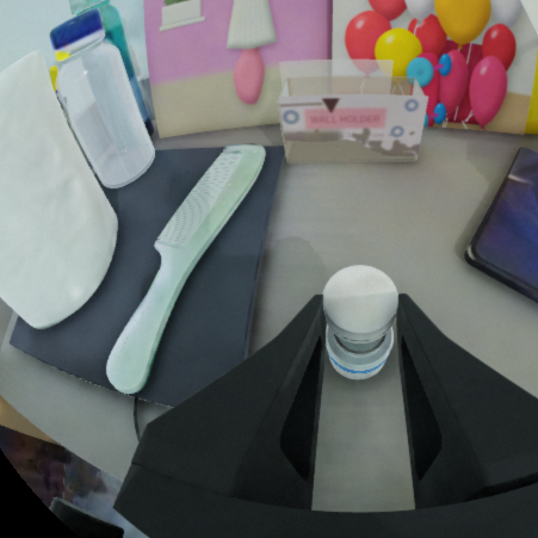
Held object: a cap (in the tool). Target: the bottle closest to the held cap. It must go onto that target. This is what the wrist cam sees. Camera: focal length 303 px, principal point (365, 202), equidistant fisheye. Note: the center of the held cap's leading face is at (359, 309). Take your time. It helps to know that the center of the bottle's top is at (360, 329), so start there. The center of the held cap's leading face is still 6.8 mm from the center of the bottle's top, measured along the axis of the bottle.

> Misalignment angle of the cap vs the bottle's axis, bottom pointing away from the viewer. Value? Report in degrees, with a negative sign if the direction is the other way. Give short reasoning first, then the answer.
If it were straight, the cap would be seen about 23° from end-on
It's seen about 21° from end-on
Its upper end leans 23 - 21 = 2° toward the viewer, so its bottom points away from the viewer
=> 2
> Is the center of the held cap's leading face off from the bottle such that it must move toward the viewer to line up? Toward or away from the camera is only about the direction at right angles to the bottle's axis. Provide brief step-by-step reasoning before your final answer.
Bottom at (359, 309), bottle at (360, 329)
Gap along the axis ≈ 6.8 mm
Pushed straight on, it lands at (359, 316)
Its miss has a component of 13.0 px away from the viewer
Scale that way ≈ 2.3 px/mm
Offset = 13.0 / 2.3 = 5.7 mm
=> Yes
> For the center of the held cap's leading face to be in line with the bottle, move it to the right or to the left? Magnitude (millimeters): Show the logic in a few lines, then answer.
Bottom at (359, 309), bottle at (360, 329)
Gap along the axis ≈ 6.8 mm
Pushed straight on, it lands at (359, 316)
Its miss has a component of 1.5 px to the left
Scale that way ≈ 2.52 px/mm
Offset = 1.5 / 2.52 = 0.6 mm
=> Right, 0.6 mm
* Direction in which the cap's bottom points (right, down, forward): [-0.04, 0.66, 0.75]
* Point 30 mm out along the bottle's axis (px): (362, 297)
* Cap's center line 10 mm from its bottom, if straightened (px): (360, 298)
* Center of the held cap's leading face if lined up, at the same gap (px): (360, 323)
